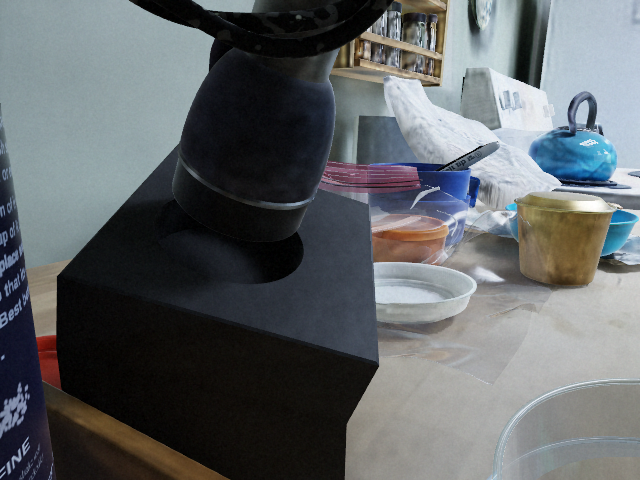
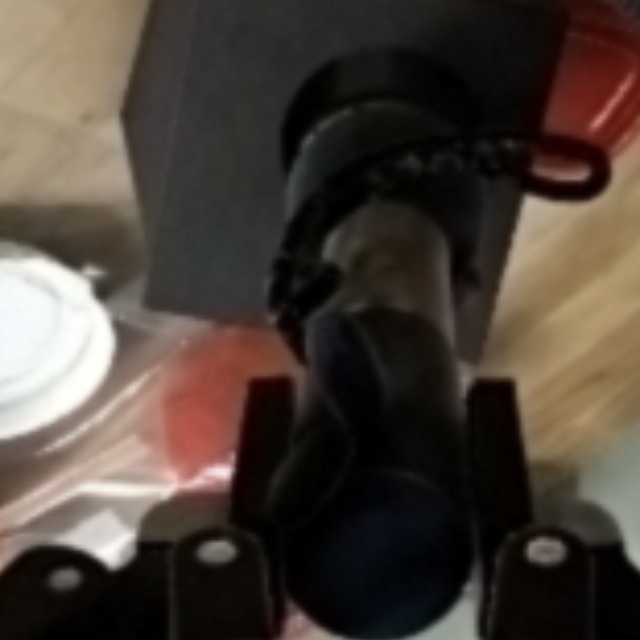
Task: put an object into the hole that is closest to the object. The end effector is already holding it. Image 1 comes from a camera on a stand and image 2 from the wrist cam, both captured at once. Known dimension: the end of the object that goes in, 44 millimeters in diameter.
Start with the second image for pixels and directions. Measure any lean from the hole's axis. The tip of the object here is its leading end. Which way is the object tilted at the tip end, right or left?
Right
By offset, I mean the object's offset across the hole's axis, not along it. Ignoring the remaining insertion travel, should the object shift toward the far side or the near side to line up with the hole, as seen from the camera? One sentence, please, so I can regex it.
It should shift toward the near side.
